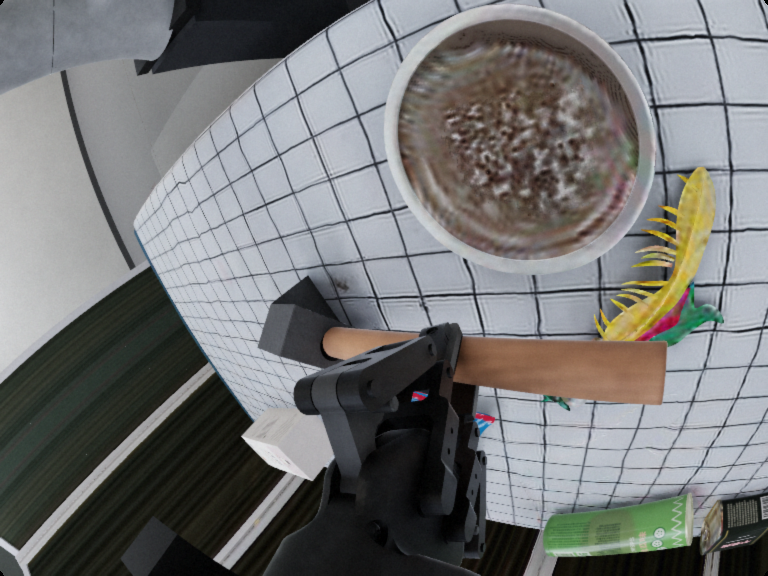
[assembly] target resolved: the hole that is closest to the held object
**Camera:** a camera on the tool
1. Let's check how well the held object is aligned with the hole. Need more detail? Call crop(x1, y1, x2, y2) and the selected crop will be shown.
crop(290, 300, 390, 400)
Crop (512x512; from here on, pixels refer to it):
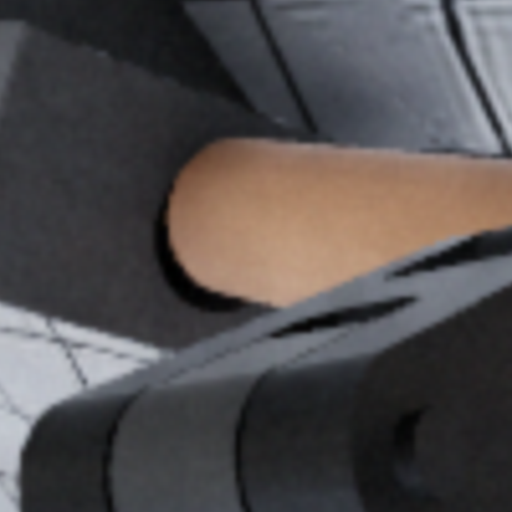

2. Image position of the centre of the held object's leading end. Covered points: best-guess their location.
(233, 215)

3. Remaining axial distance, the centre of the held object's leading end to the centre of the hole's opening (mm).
1.3 mm

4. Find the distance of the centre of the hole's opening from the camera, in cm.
28.6 cm

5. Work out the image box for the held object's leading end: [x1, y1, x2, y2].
[165, 138, 297, 292]

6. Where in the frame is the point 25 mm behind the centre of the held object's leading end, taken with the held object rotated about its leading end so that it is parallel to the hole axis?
(318, 231)

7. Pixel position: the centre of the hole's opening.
(224, 233)

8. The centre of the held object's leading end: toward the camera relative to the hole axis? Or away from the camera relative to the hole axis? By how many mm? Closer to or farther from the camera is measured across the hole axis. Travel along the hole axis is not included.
0.2 mm away

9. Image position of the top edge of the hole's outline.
(239, 155)

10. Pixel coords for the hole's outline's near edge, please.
(156, 220)

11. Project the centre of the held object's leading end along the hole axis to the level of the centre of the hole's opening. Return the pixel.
(229, 214)

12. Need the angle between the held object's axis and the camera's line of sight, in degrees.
32

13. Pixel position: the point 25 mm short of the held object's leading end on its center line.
(317, 229)
